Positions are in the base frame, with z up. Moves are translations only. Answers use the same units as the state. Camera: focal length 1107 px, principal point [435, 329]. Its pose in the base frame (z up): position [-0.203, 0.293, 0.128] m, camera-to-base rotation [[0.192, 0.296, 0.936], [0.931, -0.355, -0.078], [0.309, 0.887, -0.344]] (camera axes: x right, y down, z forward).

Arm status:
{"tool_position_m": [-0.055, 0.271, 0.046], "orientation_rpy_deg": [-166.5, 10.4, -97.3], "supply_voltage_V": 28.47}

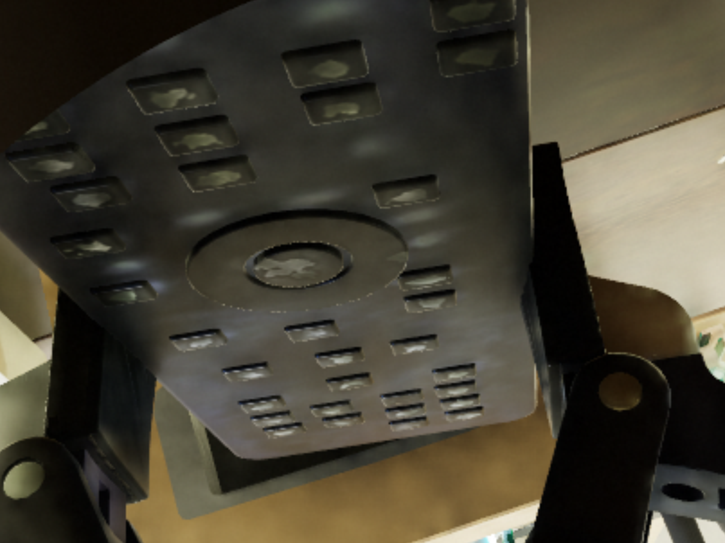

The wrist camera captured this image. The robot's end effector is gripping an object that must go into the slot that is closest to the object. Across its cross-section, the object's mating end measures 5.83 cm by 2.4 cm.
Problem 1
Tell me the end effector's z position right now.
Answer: 0.046 m
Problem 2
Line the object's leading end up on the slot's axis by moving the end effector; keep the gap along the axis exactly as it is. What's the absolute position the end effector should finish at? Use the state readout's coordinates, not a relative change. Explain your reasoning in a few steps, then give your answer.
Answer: Now at [-0.055, 0.271, 0.046]
Move by [-0.002, -0.009, -0.004]
x: -0.055 - 0.002 = -0.057
y: 0.271 - 0.009 = 0.262
z: 0.046 - 0.004 = 0.042
Answer: [-0.057, 0.262, 0.042]
